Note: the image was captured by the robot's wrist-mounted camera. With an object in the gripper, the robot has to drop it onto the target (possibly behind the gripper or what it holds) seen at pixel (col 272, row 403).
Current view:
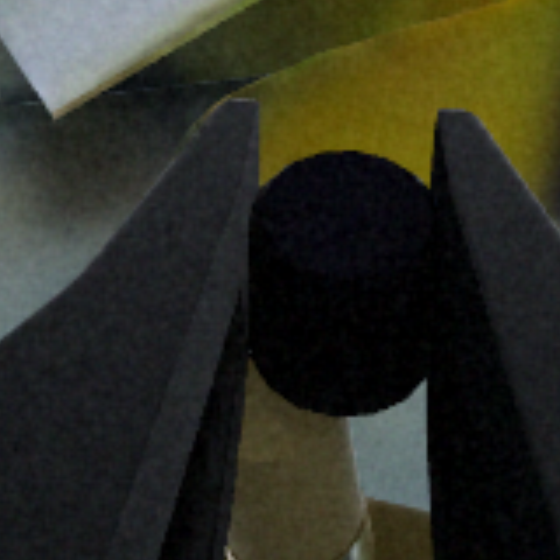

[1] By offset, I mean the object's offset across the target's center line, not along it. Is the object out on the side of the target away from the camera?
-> Yes

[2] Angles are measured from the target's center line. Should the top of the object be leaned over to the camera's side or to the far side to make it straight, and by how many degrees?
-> To the far side, 9 degrees.

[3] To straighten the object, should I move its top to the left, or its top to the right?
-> Top to the left

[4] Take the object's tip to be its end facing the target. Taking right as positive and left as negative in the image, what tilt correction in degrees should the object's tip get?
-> 8°

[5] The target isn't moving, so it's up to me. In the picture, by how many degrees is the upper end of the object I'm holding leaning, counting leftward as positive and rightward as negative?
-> -8°

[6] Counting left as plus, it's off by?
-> -6 mm
